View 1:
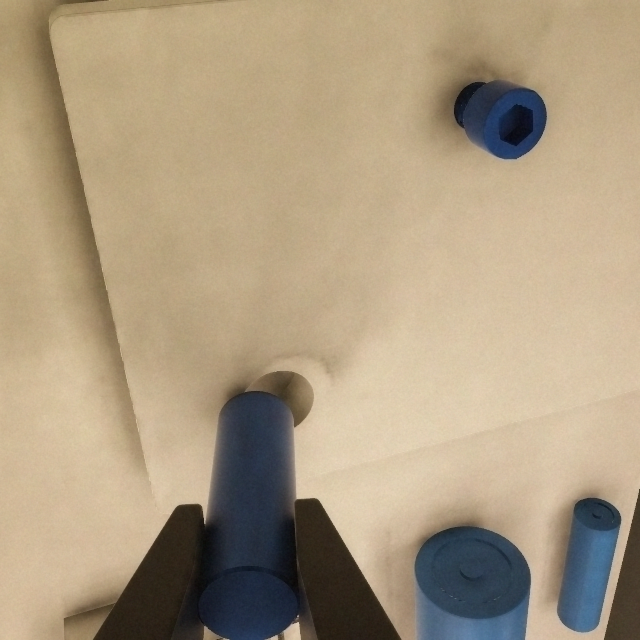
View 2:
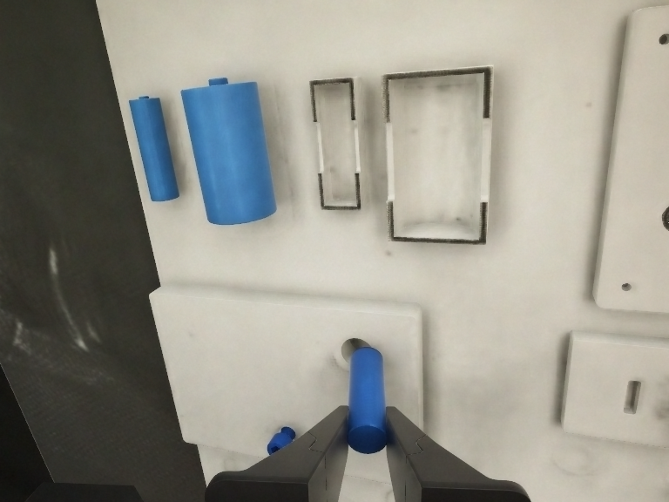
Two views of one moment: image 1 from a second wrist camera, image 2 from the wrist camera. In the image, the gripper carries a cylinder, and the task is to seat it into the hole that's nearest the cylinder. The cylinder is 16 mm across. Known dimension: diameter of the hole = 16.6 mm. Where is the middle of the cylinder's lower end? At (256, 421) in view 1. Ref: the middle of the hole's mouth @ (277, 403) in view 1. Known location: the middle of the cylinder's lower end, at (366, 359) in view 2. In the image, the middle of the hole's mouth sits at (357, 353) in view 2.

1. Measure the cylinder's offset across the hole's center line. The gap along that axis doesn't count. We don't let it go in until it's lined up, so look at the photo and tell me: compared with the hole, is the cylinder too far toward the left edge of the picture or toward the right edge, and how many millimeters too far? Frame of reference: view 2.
Toward the right edge, 5 mm

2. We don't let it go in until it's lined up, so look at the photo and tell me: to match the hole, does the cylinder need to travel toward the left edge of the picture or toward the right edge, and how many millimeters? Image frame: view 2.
Toward the left edge, 5 mm

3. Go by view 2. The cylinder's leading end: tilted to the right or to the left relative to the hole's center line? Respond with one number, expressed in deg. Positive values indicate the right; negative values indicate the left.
-15

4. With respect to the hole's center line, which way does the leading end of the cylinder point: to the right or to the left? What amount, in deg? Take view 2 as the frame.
Left, 15°

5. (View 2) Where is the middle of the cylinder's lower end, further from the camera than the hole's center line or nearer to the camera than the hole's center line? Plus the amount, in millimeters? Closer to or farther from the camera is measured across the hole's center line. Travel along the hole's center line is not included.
Nearer, 2 mm

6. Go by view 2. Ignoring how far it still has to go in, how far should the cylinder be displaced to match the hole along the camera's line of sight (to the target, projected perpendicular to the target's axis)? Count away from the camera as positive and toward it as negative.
+2 mm
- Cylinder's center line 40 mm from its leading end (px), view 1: (250, 561)
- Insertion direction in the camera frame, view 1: [-0.31, -0.47, 0.82]
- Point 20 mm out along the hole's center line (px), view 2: (345, 377)
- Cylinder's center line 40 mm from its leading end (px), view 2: (367, 421)
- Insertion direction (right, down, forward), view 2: [0.32, -0.36, 0.88]
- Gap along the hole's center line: 4 mm
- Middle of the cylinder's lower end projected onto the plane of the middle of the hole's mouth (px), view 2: (368, 354)
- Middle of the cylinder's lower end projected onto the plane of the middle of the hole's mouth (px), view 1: (251, 409)

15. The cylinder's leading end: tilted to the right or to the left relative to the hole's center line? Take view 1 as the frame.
Right

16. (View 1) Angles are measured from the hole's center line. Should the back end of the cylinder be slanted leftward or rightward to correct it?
It should be slanted rightward.
